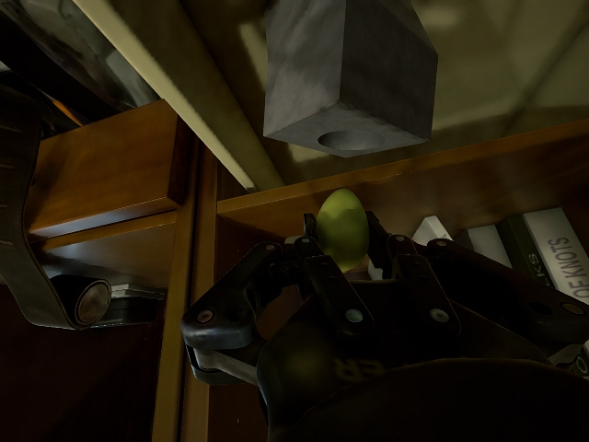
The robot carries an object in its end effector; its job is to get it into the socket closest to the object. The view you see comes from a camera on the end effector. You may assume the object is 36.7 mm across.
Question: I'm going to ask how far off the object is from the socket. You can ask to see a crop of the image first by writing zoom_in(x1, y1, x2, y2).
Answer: zoom_in(240, 110, 480, 350)
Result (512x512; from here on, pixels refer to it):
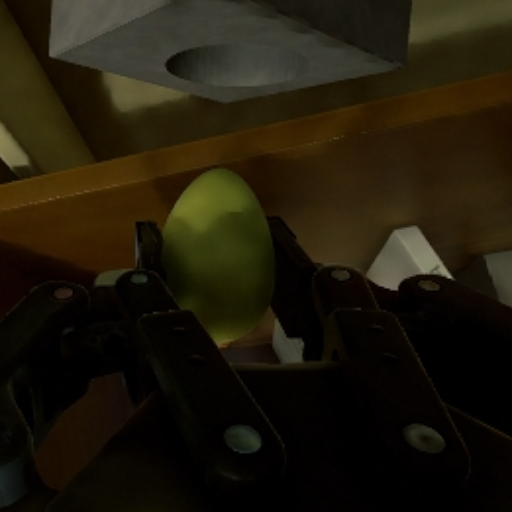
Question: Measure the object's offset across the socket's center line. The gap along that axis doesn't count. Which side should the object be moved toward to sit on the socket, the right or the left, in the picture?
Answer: right
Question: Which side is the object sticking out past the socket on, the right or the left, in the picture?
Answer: left
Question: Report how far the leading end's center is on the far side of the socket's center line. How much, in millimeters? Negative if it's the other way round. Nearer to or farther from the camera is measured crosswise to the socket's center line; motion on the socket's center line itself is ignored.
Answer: +14.4
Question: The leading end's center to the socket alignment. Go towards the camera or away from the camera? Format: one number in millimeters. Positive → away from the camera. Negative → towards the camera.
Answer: -14.4
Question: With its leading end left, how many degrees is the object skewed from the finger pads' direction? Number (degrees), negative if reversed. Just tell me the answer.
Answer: -4
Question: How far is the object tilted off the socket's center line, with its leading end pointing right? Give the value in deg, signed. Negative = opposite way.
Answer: -1
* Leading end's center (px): (220, 168)
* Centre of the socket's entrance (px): (235, 67)
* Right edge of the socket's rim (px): (310, 68)
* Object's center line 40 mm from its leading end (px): (212, 297)
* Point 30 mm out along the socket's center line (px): (227, 176)
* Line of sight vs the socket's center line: 73°
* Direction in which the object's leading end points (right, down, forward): [0.06, -1.00, -0.04]
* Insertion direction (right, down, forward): [0.07, -1.00, -0.04]
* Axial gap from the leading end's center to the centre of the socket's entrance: 26.4 mm
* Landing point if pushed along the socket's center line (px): (226, 82)
